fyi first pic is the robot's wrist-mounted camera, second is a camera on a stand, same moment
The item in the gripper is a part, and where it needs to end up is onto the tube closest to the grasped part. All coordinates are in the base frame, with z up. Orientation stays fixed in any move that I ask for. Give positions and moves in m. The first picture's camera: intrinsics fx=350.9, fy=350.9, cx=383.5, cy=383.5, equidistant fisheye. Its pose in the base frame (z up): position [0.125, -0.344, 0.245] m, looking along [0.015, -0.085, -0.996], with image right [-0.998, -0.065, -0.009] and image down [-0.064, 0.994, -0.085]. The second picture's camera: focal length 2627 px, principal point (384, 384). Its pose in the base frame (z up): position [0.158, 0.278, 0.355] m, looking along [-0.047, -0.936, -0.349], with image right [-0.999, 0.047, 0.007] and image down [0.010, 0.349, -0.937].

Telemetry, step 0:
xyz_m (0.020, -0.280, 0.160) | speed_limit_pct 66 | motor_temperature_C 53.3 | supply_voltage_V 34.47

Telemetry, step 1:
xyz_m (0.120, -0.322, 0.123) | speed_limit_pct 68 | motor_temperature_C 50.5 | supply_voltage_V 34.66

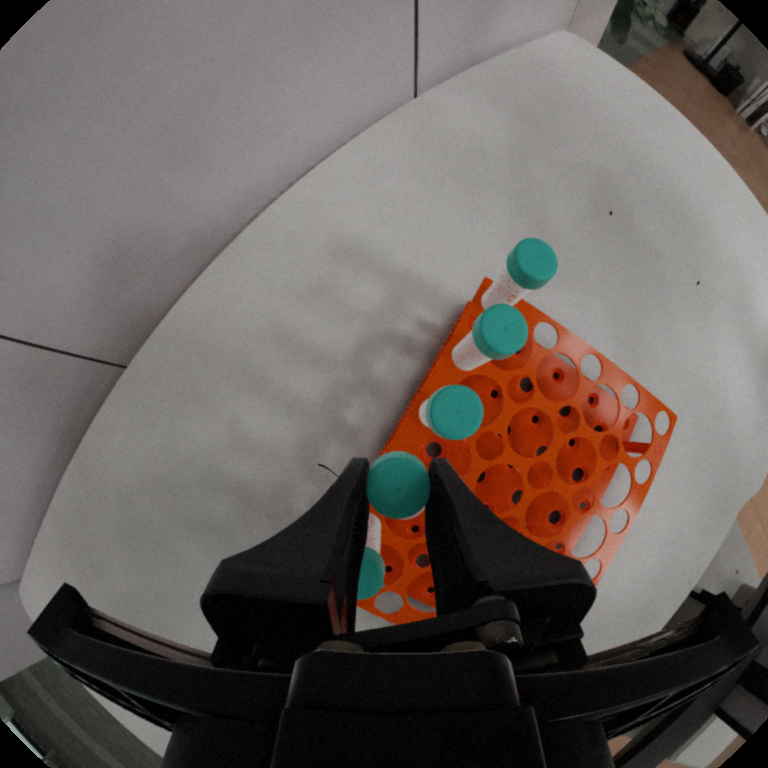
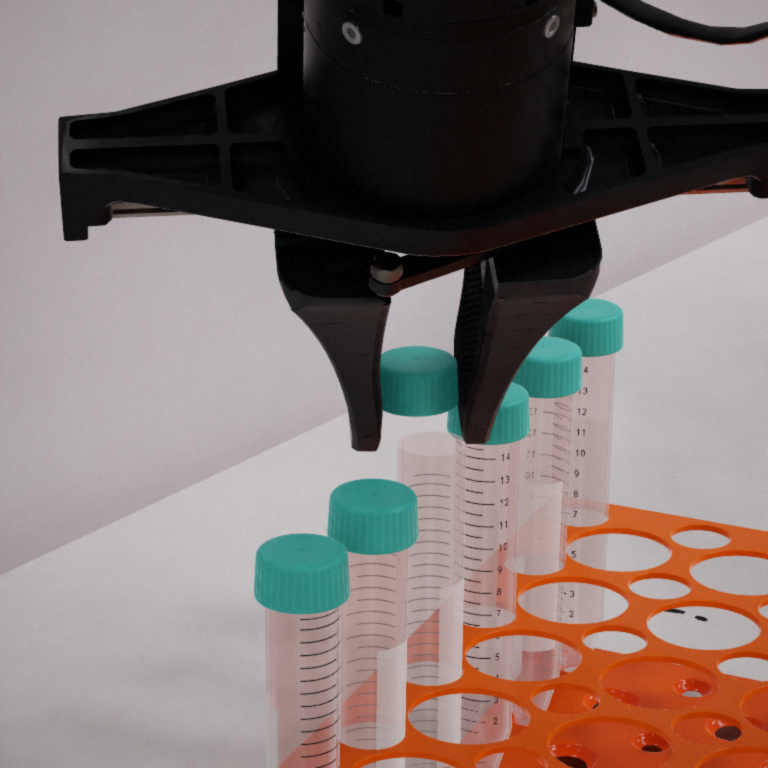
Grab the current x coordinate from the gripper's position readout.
0.120
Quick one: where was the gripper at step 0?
(0.020, -0.280, 0.160)
